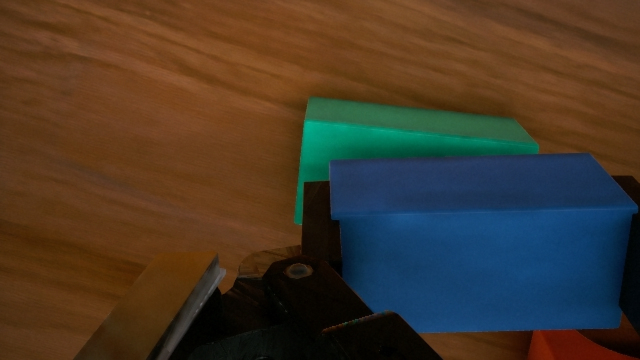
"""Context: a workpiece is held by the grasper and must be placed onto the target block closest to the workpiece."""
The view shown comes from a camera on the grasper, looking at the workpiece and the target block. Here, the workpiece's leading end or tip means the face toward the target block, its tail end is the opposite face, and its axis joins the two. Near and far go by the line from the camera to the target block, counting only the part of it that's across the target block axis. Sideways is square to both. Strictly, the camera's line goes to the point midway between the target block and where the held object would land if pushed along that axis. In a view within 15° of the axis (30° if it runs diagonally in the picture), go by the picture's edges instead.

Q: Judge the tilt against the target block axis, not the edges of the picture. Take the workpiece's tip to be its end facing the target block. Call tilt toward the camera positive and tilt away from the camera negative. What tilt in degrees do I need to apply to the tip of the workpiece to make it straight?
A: -5.6°
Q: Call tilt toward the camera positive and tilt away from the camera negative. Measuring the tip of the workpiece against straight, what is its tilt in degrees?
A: +5.6°
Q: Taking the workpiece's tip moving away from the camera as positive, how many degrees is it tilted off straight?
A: -5.6°
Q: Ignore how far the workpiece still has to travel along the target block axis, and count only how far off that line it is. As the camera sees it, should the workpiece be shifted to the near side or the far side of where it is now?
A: the near side
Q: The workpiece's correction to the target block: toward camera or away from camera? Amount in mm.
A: Toward camera, 3 mm.
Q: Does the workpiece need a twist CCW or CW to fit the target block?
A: It needs a 7.6° twist CW.
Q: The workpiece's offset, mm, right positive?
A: 8 mm
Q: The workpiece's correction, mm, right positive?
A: -8 mm
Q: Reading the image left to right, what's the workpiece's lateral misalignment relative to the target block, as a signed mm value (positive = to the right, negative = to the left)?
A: +8 mm
